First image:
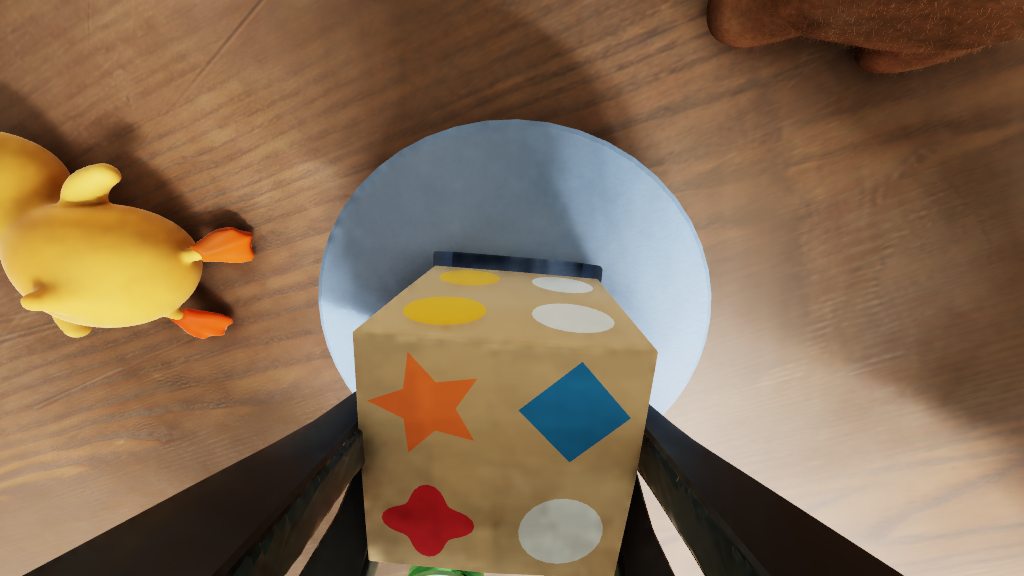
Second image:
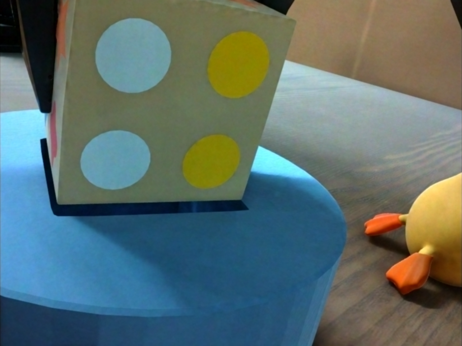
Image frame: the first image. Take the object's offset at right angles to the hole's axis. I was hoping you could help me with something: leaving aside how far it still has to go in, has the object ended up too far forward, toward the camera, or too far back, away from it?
back

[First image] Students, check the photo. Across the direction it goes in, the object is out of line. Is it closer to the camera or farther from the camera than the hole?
Farther

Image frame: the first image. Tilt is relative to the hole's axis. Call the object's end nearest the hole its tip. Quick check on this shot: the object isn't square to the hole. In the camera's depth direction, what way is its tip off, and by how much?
Away from the camera, 6°

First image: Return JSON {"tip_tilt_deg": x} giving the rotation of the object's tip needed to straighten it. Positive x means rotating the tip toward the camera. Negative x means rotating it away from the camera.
{"tip_tilt_deg": 6}

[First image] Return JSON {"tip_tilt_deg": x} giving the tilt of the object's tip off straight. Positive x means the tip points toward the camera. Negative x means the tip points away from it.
{"tip_tilt_deg": -6}
